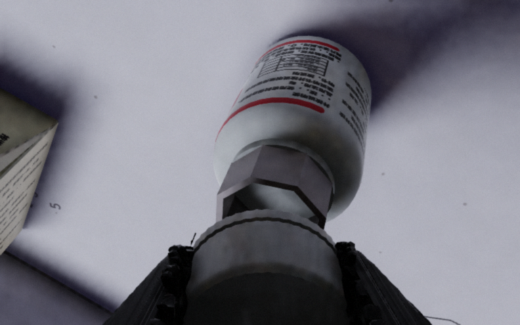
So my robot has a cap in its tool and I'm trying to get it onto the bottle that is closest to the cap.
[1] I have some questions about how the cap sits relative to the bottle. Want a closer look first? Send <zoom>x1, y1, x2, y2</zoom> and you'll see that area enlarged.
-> <zoom>110, 55, 380, 325</zoom>
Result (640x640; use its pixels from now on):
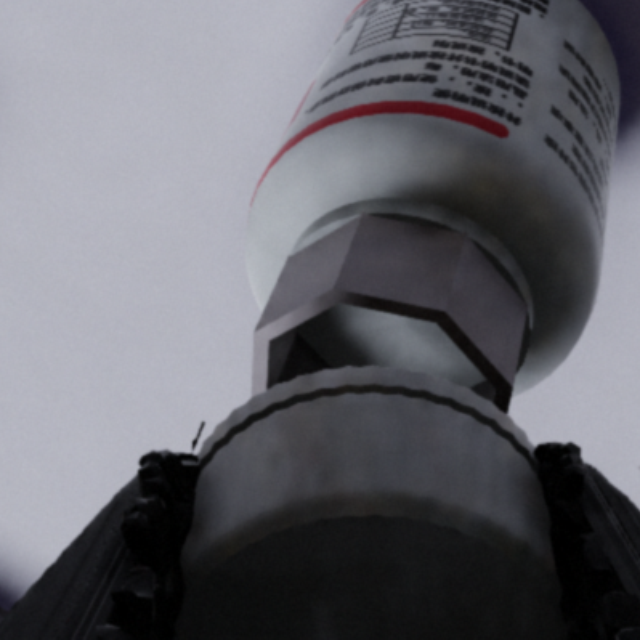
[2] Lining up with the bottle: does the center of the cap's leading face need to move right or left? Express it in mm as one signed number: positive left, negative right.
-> 2.0
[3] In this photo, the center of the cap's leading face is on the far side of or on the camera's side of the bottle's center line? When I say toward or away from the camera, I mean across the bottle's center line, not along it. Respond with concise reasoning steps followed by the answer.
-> Leading end at (367, 512), bottle at (376, 399)
Gap along the axis ≈ 11.2 mm
Pushed straight on, it lands at (394, 417)
Its miss has a component of 12.0 px away from the camera
Scale that way ≈ 8.11 px/mm
Offset = 12.0 / 8.11 = 1.5 mm
Answer: Far side
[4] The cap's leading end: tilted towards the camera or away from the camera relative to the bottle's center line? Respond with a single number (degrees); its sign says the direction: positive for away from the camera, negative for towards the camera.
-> 9
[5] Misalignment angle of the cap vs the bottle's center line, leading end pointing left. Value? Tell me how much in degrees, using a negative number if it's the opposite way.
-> 11
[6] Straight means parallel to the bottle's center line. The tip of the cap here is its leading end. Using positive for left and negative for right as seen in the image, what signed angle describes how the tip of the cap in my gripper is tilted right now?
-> 11°
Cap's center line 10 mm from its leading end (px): (368, 604)
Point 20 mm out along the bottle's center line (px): (321, 578)
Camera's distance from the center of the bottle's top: 10.9 cm
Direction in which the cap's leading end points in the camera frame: [0.00, -0.51, 0.86]
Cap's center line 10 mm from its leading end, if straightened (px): (339, 611)
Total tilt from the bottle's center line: 14°
